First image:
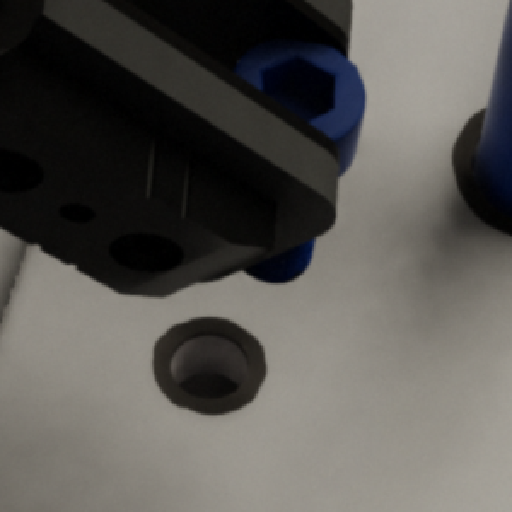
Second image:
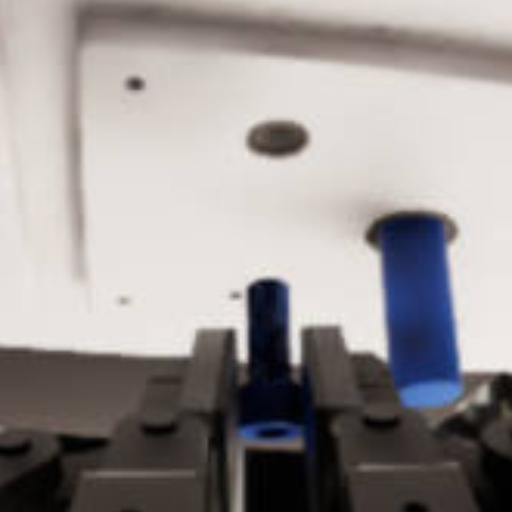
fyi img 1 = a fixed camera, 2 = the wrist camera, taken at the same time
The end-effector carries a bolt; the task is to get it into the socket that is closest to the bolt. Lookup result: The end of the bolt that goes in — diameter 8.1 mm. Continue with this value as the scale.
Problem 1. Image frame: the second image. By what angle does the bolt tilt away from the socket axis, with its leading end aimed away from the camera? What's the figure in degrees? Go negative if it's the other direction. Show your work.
If it were straight, the bolt would be seen about 63° from end-on
It's seen about 65° from end-on
Its back end leans 65 - 63 = 2° farther from the camera, so its leading end points closer to the camera
So: -2
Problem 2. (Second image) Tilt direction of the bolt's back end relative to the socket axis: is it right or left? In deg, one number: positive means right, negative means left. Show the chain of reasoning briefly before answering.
Leading end at x=267, y=286
20 mm back along its center line: x=270, y=388
If it were straight, that would be at x=268, y=386
The difference has a component of 1.7 px right
At about 5.61 px/mm, that's 1.7 / 5.61 = 0.3 mm
Its back end leans asin(0.3 / 20) = 1° that way, so its leading end points left
So: +1
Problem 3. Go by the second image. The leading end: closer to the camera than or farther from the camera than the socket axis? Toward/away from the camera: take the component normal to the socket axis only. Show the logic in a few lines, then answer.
The second image: leading end at x=267, y=286, socket at x=278, y=139
The first image: leading end at x=272, y=253, socket at x=209, y=365
Let g be the gap along the axis, d the offset away from the second image's camera, and s the offset to the right in the second image
s ≈ -2.5 mm
In the second image it looks 27.3 mm out along the axis: 0.8 g + 0.6 d + 0.01 s = 27.3
In the first image it looks 6.0 mm across the axis (right is positive): 1.0 d + 0.06 s = 6.0
Solving: g = 29.5 mm, d = 6.2 mm
So: Farther
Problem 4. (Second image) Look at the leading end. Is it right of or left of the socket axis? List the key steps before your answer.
Leading end at x=267, y=286, socket at x=278, y=139
Gap along the axis ≈ 29.5 mm
Pushed straight in, it lands at x=266, y=157
Its miss has a component of 12.2 px left
Scale that way ≈ 4.97 px/mm
Offset = 12.2 / 4.97 = 2.5 mm
So: Left
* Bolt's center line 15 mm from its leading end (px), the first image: x=285, y=171
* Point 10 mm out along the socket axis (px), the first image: x=211, y=321
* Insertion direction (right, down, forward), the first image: [-0.18, 0.47, 0.86]
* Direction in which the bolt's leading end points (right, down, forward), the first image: [-0.22, 0.48, 0.85]
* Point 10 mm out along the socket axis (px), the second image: x=278, y=181
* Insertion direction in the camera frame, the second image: [0.00, -0.88, 0.48]
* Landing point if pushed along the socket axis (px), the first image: x=262, y=388
